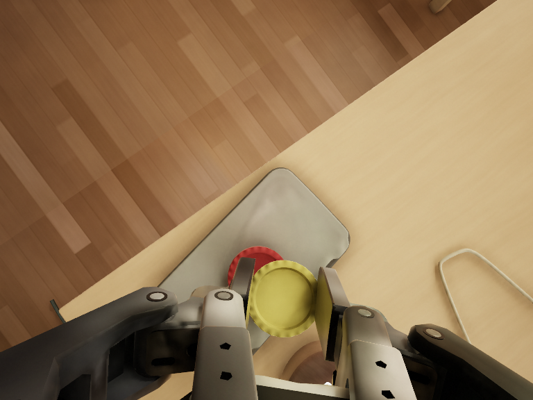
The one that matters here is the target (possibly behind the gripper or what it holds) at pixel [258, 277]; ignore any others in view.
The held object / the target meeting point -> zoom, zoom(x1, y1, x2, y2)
zoom(200, 220, 380, 400)
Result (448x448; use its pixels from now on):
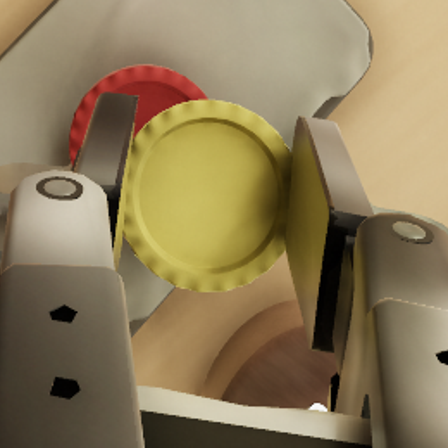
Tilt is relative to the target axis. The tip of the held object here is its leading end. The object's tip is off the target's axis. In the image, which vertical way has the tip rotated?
Down
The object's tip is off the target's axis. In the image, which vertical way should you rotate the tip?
Up
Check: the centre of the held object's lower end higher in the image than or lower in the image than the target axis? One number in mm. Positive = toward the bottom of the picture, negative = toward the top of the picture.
4.5
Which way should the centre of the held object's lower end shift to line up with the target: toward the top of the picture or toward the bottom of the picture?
up
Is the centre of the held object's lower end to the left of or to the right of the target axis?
right
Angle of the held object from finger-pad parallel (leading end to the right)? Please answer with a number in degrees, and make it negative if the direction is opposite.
0
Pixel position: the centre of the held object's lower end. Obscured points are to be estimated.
(206, 190)
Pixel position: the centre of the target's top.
(146, 143)
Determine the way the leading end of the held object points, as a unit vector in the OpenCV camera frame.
[-0.01, 0.17, 0.99]
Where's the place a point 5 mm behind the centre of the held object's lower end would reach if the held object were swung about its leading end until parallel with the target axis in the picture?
(211, 197)
